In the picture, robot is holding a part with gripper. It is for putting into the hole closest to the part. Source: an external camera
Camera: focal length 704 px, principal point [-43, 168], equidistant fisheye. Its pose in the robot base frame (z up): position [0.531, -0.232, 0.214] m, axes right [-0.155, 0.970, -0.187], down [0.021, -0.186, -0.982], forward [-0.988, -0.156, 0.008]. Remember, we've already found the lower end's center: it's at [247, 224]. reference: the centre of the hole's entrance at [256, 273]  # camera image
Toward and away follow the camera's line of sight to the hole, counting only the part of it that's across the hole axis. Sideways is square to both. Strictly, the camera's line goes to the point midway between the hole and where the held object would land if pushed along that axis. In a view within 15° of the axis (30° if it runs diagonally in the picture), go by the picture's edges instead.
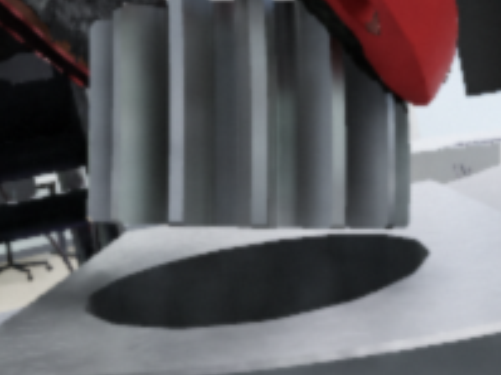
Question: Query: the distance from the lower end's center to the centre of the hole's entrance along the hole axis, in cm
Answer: 0.66
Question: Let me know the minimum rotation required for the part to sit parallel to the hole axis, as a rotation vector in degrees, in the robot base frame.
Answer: [12, 4, 0]
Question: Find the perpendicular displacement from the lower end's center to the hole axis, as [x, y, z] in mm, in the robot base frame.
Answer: [-0.2, 0.2, 0.0]
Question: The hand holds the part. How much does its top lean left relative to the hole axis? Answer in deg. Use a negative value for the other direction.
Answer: -11
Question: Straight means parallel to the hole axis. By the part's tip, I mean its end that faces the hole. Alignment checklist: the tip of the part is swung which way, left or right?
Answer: left
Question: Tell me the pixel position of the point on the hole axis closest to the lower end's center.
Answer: [249, 224]
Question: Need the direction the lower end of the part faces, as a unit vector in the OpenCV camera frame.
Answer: [-0.03, 1.00, -0.05]
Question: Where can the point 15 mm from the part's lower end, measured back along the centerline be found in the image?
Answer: [248, 109]
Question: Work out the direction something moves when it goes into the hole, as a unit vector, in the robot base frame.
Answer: [0.00, 0.00, -1.00]
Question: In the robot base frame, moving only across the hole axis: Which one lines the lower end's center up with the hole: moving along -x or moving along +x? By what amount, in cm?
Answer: 0.02 cm -x
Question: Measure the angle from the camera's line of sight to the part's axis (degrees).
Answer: 89
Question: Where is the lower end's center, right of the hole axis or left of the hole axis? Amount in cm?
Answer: 0.02 cm left
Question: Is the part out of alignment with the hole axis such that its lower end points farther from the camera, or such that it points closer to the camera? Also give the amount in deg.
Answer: 7° closer
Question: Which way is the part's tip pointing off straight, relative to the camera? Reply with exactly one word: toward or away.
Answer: toward
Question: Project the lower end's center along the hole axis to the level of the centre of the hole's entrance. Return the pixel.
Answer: [254, 273]
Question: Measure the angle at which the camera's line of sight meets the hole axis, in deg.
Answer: 78
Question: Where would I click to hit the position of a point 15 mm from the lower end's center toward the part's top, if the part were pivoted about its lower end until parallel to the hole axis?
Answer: [227, 110]
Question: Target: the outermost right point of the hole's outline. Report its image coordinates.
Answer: [423, 243]
